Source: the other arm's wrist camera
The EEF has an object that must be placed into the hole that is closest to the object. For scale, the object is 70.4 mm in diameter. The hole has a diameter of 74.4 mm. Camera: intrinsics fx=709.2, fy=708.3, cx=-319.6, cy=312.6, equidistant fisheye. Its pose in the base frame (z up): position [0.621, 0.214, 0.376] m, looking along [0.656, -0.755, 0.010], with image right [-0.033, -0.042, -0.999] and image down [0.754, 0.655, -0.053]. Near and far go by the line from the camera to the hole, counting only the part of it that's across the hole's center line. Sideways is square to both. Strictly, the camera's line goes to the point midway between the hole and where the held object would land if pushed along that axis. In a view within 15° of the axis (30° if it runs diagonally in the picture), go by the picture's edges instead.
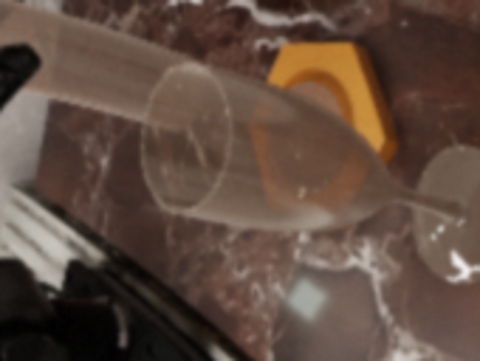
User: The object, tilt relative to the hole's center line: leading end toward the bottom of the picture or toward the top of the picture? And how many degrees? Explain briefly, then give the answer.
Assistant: Leading end at (304, 139)
50 mm back along its center line: (250, 118)
If it were straight, that would be at (250, 124)
The difference has a component of 6.0 px toward the top of the picture
At about 1.76 px/mm, that's 6.0 / 1.76 = 3.4 mm
Its back end leans asin(3.4 / 50) = 4° that way, so its leading end points toward the bottom of the picture
Answer: 4° down
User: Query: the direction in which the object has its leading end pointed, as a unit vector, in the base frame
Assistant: [0.06, 0.05, -1.00]
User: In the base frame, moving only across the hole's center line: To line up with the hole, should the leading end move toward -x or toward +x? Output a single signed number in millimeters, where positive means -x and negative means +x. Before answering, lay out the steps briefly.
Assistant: Move toward the bottom of the picture ≈ -7.2 mm, along [0.95, 0.31, 0.00]
Move away from the viewer ≈ 1.1 mm, along [0.31, -0.95, 0.00]
x: -7.2 × 0.95 + 1.1 × 0.31 = -6.5 mm
Answer: +6.5
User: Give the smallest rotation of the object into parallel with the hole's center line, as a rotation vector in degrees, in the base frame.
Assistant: [-3, 3, 0]
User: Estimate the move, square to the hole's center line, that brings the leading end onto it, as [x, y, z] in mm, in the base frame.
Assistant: [-6.5, -3.3, 0.0]
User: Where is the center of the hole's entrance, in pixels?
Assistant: (310, 129)
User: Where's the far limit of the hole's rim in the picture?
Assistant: (271, 118)
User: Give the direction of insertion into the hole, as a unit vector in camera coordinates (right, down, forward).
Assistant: [1.00, 0.05, -0.01]
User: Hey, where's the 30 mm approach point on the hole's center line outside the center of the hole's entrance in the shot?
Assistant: (279, 120)
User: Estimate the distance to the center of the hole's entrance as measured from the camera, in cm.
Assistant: 48.2 cm
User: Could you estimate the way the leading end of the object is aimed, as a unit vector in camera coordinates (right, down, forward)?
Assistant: [0.99, 0.13, -0.01]
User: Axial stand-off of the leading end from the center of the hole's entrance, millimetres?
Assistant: Unclear from this far: roughly 0 to 14 mm. A closer look would help.
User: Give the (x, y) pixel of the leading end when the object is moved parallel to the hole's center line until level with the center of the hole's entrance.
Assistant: (309, 141)
